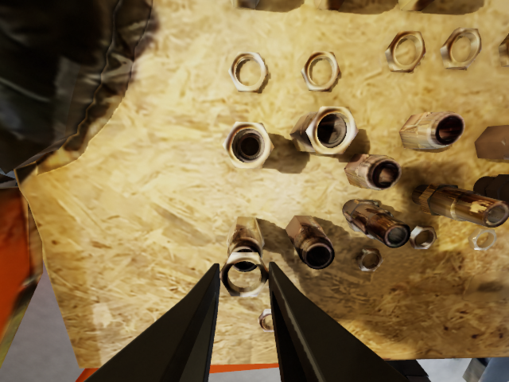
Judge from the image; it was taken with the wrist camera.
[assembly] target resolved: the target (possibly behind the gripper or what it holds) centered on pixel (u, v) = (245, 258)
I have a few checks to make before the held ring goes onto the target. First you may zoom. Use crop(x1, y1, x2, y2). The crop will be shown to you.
crop(180, 220, 280, 320)
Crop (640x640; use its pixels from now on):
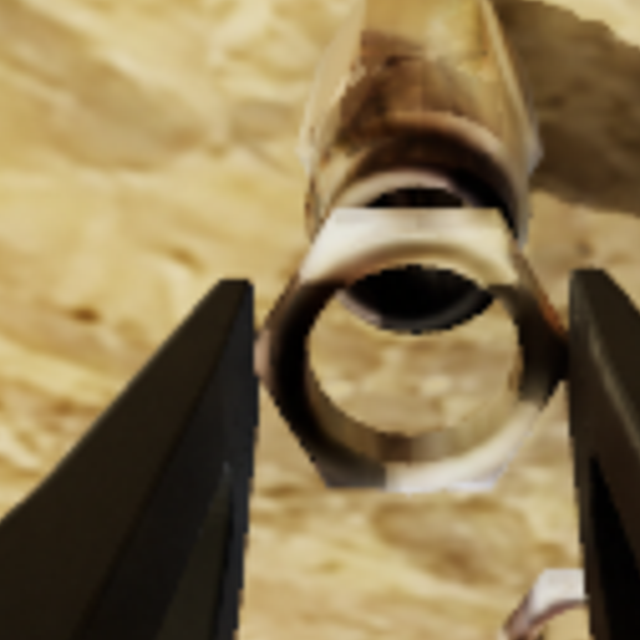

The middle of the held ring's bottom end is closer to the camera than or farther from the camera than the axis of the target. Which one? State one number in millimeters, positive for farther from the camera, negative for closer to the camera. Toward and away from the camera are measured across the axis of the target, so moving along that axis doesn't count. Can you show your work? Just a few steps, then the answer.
Leading end at [413, 339], target at [417, 248]
Gap along the axis ≈ 16.4 mm
Pushed straight on, it lands at [416, 234]
Its miss has a component of 13.6 px closer to the camera
Scale that way ≈ 8.43 px/mm
Offset = 13.6 / 8.43 = 1.6 mm
Answer: -1.6

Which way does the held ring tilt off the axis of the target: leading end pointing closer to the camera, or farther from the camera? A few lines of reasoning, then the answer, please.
Leading end at [413, 339]
10 mm back along its center line: [412, 409]
If it were straight, that would be at [411, 419]
The difference has a component of 9.4 px closer to the camera
At about 10.29 px/mm, that's 9.4 / 10.29 = 0.9 mm
Its rear end leans asin(0.9 / 10) = 5° that way, so its leading end points farther from the camera
Answer: farther

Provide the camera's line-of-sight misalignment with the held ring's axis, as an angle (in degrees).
32

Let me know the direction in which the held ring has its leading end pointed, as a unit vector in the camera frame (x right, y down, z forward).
[-0.05, -0.14, 0.99]

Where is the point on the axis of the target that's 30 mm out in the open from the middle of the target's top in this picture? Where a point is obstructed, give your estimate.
[412, 469]

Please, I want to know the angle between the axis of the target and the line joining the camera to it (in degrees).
34

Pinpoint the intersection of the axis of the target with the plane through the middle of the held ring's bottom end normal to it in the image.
[415, 354]
